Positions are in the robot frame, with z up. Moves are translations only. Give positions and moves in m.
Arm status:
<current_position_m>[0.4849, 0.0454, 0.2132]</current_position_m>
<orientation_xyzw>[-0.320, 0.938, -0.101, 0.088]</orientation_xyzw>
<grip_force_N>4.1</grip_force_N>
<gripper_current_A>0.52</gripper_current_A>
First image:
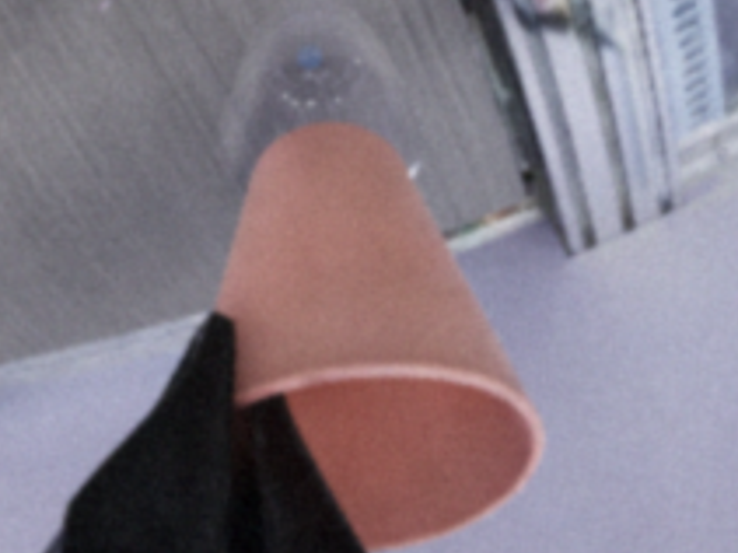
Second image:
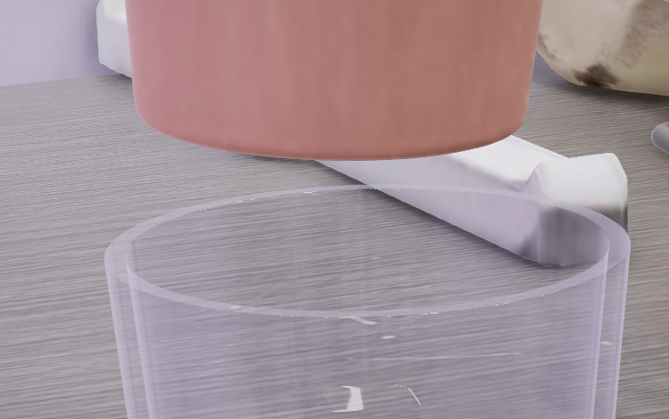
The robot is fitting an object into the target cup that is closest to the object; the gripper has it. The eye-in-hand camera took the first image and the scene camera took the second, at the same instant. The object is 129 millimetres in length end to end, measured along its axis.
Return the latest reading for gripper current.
0.52 A

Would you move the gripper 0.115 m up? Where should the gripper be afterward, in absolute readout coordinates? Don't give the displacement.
[0.4849, 0.0454, 0.3282]
